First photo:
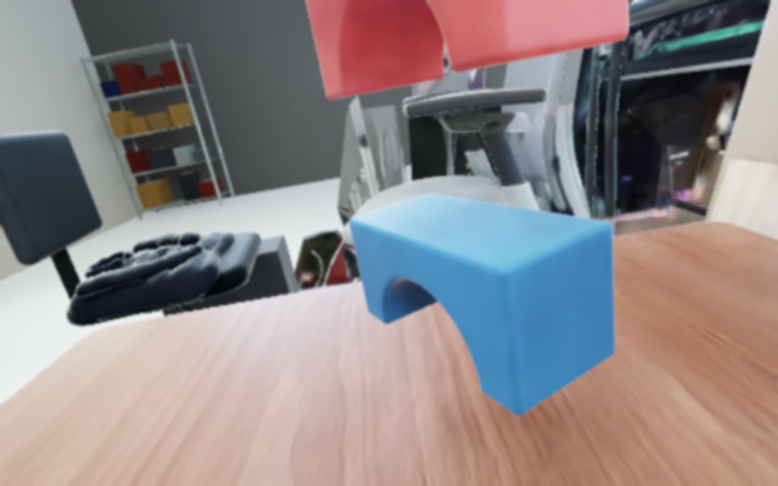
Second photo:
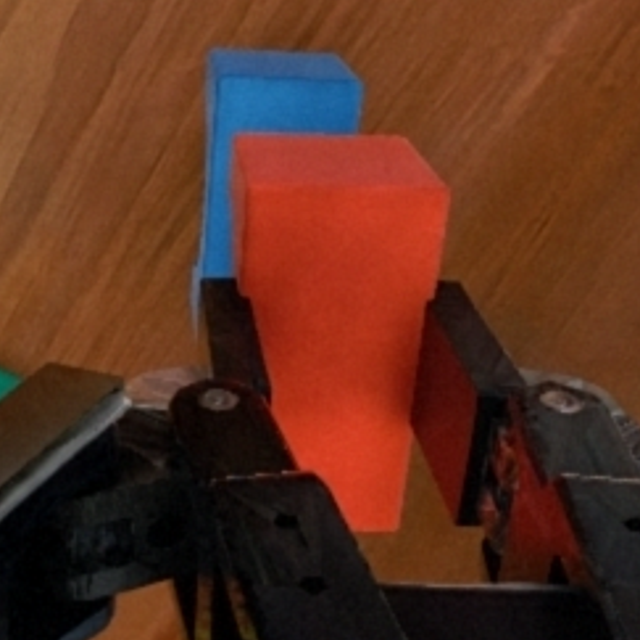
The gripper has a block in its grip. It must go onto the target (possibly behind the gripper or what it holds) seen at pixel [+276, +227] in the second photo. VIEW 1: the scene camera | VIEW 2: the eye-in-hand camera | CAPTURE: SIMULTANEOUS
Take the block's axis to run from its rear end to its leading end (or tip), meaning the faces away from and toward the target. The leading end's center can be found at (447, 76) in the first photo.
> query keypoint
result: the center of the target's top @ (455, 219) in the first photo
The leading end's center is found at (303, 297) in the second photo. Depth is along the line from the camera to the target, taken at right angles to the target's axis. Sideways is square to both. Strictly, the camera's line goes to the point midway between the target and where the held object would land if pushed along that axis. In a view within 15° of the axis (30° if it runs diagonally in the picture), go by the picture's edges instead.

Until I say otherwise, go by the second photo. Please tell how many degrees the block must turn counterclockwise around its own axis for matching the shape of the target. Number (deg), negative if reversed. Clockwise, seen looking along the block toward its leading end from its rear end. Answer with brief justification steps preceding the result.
Across its leading end, its midline runs from (221, 296) to (384, 299)
Matched to the target, that would run from (221, 294) to (384, 300)
So it's rolled about 1° counterclockwise
=> -1

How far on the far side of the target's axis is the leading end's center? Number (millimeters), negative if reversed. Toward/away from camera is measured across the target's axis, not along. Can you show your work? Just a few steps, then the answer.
The second photo: leading end at (303, 297), target at (276, 227)
The first photo: leading end at (447, 76), target at (455, 219)
Let g be the gap along the axis, d the offset away from the second photo's camera, and s the offset to the right in the second photo
s ≈ 0.2 mm
In the second photo it looks 13.5 mm out along the axis: 0.36 g + 0.93 d = 13.5
In the first photo it looks 29.4 mm out along the axis: 0.96 g - 0.14 d + 0.25 s = 29.4
Solving: g = 30.9 mm, d = 2.5 mm
=> 2.5

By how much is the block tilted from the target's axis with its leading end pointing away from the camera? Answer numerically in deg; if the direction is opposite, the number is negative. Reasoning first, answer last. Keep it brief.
Leading end at (303, 297)
20 mm back along its center line: (319, 347)
If it were straight, that would be at (321, 346)
The difference has a component of 0.0 px toward the camera
At about 5.45 px/mm, that's 0.0 / 5.45 = 0.0 mm
Its rear end leans asin(0.0 / 20) = 0° that way
=> 0
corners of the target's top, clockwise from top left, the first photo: (345, 218), (430, 191), (616, 220), (503, 271)
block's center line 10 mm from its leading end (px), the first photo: (440, 23)
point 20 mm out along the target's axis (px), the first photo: (443, 131)
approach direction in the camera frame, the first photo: [0.18, 0.93, 0.31]
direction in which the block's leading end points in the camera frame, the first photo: [0.18, 0.93, 0.32]
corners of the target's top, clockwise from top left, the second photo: (216, 75), (366, 81), (329, 360), (196, 356)
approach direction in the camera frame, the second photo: [0.00, -0.44, 0.90]
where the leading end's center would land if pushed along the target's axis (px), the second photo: (281, 237)
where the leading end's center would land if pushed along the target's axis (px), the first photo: (466, 219)
